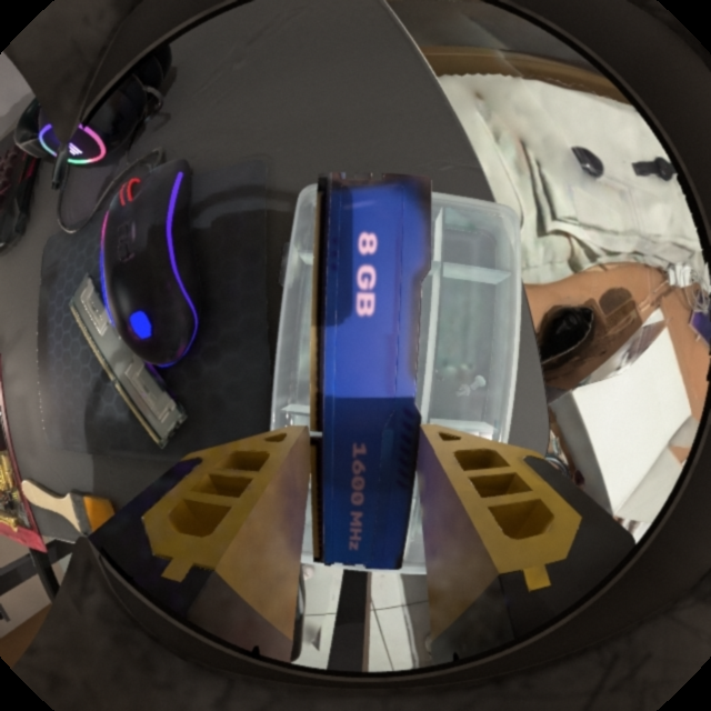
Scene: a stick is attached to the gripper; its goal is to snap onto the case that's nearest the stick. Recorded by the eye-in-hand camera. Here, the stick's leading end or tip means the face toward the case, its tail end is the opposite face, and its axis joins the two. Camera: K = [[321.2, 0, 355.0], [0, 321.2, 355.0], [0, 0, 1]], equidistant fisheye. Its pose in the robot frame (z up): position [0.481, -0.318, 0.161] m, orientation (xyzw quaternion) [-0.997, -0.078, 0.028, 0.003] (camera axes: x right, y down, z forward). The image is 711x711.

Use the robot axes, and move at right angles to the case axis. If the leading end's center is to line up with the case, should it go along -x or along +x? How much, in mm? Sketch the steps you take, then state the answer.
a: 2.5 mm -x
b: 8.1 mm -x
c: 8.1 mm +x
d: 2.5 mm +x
Move right ≈ 8.3 mm, along [0.99, 0.16, 0.00]
Move toward the bottom of the picture ≈ -0.5 mm, along [0.16, -0.99, 0.00]
x: 8.3 × 0.99 + -0.5 × 0.16 = 8.1 mm
=> c
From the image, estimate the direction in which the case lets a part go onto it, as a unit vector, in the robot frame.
[0.00, 0.00, -1.00]
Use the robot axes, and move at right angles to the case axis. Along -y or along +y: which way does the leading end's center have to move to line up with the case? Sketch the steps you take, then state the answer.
Move right ≈ 8.3 mm, along [0.99, 0.16, 0.00]
Move toward the bottom of the picture ≈ -0.5 mm, along [0.16, -0.99, 0.00]
y: 8.3 × 0.16 + -0.5 × -0.99 = 1.8 mm
=> +y
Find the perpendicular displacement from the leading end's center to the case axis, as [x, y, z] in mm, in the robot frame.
[8.1, 1.7, 0.0]
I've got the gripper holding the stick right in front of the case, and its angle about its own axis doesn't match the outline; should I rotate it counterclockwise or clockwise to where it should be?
Rotate it 3° clockwise.
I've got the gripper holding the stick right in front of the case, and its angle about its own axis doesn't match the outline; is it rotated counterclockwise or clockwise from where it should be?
It's rotated 3° counterclockwise from where it should be.
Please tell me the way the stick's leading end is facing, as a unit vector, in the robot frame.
[-0.02, 0.15, -0.99]
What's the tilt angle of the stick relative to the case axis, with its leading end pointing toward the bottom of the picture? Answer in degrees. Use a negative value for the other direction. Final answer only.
-9
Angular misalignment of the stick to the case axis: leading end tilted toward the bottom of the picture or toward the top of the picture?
Up
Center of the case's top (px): (397, 390)
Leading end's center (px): (373, 396)
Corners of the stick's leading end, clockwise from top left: (334, 179), (428, 183), (400, 559), (326, 555)
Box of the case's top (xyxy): [266, 181, 520, 575]
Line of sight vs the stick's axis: 15 deg
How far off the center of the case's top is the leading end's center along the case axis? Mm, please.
Can't tell exactly from nearly end-on: probably 11 to 23 mm. A side view would help.
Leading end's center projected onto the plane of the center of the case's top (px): (373, 391)
